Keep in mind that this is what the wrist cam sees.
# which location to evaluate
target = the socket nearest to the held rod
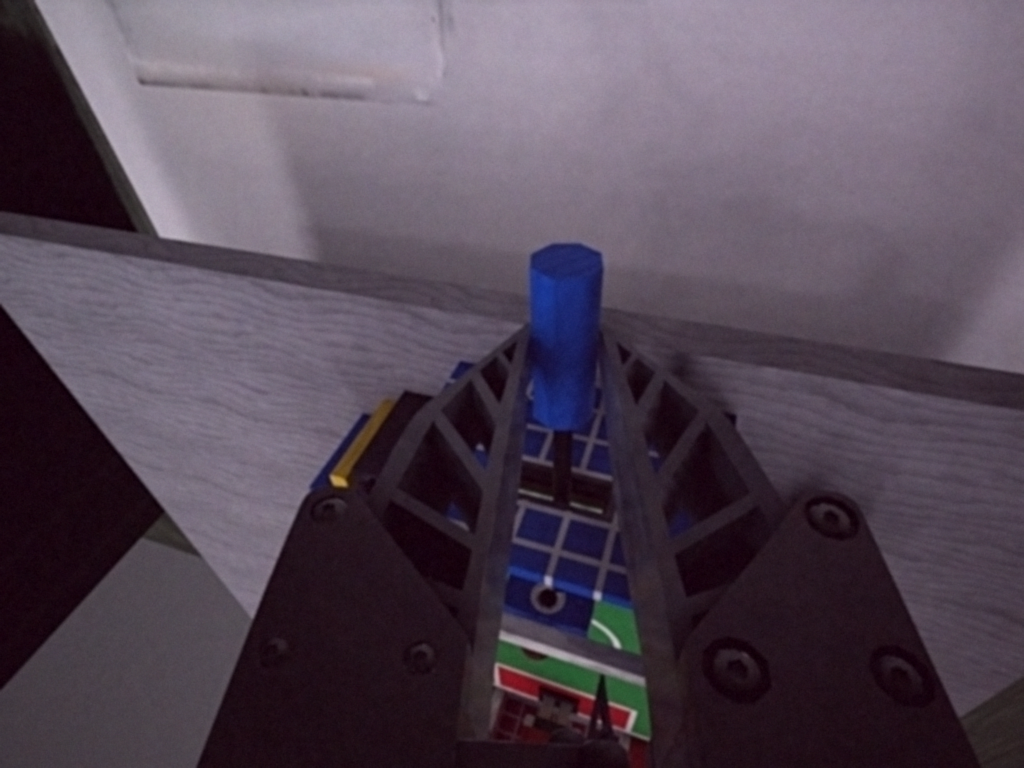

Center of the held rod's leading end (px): x=559, y=589
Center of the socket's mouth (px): x=548, y=596
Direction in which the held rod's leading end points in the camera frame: [0.05, 0.75, 0.66]
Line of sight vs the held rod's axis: 29 degrees
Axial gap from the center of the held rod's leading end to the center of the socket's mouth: 9.3 mm
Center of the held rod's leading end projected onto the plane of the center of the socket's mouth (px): x=559, y=602
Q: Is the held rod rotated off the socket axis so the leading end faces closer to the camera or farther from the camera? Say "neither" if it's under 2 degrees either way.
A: neither
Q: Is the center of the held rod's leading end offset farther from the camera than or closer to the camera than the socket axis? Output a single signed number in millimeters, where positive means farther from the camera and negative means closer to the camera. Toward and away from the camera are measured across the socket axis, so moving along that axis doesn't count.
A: -1.8
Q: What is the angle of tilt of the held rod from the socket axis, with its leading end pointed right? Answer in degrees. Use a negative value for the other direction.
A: 1
